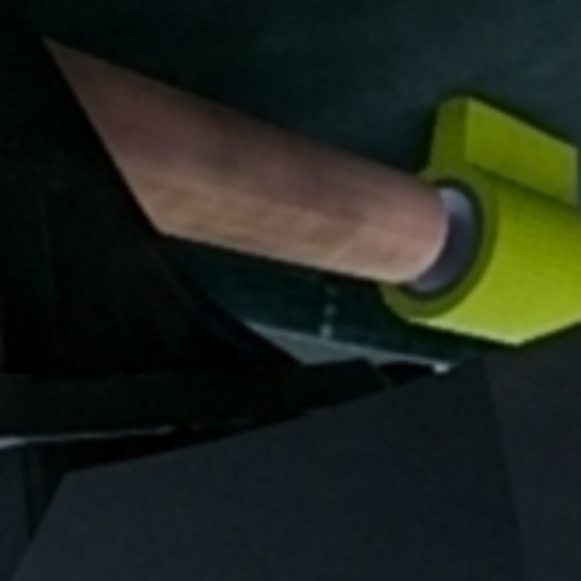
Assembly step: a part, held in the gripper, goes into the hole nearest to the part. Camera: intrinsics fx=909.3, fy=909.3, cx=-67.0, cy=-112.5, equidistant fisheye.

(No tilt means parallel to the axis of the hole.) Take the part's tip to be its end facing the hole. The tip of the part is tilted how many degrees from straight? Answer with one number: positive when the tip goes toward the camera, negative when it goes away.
-8.3°
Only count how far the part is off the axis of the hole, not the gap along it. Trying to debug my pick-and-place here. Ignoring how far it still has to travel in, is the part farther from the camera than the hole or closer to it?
Closer
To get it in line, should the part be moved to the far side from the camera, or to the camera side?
To the far side from the camera, 8.3 mm.
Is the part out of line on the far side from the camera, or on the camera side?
On the camera side, 8.3 mm.
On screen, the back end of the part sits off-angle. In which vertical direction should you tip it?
Up
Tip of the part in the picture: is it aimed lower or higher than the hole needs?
higher
